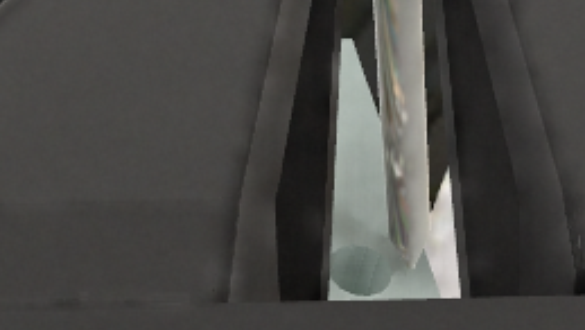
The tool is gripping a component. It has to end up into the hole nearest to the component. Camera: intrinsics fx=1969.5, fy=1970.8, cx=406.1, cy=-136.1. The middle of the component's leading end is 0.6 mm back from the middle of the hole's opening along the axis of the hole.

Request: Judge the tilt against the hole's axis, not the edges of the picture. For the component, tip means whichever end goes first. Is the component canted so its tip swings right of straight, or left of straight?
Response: Right
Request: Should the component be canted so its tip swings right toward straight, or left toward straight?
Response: Left
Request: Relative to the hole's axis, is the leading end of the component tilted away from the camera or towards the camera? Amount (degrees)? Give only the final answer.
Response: away, 4.0°
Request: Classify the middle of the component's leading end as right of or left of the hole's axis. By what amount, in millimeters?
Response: right, 4.4 mm
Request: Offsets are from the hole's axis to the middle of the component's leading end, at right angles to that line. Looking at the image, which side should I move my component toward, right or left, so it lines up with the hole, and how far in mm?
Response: Left, 4.4 mm
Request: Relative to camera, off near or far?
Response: Far
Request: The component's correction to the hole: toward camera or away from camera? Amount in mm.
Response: Toward camera, 1.9 mm.
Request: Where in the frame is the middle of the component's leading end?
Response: [410, 266]
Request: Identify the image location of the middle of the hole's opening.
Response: [359, 270]
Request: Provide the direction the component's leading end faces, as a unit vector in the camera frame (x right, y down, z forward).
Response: [0.03, 0.79, 0.62]
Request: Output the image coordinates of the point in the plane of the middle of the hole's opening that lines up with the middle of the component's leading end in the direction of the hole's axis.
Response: [409, 270]
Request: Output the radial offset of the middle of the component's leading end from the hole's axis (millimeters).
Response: 4.8 mm
